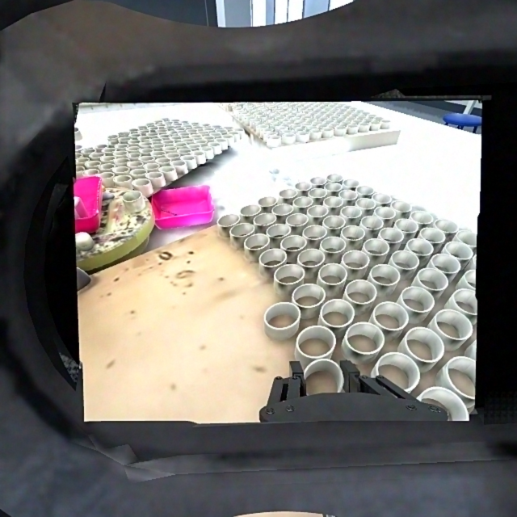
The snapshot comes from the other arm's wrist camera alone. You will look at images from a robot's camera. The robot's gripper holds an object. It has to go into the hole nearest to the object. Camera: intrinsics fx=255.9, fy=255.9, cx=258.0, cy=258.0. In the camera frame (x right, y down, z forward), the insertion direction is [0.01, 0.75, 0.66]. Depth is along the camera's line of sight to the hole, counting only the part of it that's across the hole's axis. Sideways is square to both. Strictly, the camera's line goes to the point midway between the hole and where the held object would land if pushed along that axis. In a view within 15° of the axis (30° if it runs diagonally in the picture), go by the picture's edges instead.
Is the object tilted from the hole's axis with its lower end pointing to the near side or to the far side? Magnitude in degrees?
far side, 7 degrees

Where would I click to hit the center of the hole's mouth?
(74, 147)

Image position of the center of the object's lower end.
(75, 138)

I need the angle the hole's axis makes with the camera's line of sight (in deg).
75 degrees

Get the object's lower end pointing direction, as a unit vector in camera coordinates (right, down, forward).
[-0.06, 0.67, 0.74]

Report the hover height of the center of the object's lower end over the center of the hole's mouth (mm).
19.6 mm

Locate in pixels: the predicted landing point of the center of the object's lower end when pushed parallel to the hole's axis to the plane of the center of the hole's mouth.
(79, 147)
